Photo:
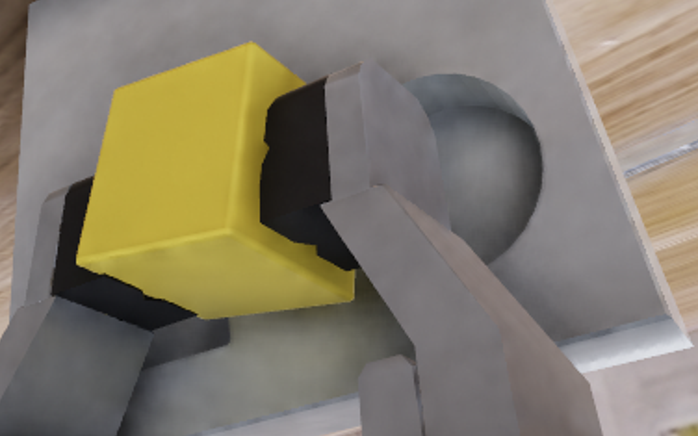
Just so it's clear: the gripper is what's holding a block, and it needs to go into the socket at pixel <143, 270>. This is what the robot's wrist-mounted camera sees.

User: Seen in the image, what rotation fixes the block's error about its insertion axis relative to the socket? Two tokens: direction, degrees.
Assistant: anticlockwise 11
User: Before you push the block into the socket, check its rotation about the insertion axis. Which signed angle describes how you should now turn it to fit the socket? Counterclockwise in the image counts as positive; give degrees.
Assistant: +11°
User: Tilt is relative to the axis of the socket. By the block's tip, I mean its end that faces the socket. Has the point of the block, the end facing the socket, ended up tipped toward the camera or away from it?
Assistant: Toward the camera
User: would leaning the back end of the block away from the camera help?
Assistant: no
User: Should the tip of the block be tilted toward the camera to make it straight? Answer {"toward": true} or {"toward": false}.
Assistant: {"toward": false}
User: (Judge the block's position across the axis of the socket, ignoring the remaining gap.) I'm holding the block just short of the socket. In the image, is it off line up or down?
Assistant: up
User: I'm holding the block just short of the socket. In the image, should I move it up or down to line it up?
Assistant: down
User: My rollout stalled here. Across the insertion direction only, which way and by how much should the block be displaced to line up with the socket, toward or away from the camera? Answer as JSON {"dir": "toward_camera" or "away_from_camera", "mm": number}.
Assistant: {"dir": "away_from_camera", "mm": 21.7}
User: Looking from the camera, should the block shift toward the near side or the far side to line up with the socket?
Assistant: Far side
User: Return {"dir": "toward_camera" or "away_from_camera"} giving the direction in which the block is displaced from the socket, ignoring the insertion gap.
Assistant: {"dir": "toward_camera"}
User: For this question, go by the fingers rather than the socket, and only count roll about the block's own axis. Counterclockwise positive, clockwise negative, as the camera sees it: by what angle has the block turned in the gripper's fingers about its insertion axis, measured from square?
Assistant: -7°
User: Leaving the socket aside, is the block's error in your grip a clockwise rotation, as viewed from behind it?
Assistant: Yes
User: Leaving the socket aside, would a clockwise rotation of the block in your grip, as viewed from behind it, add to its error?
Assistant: Yes
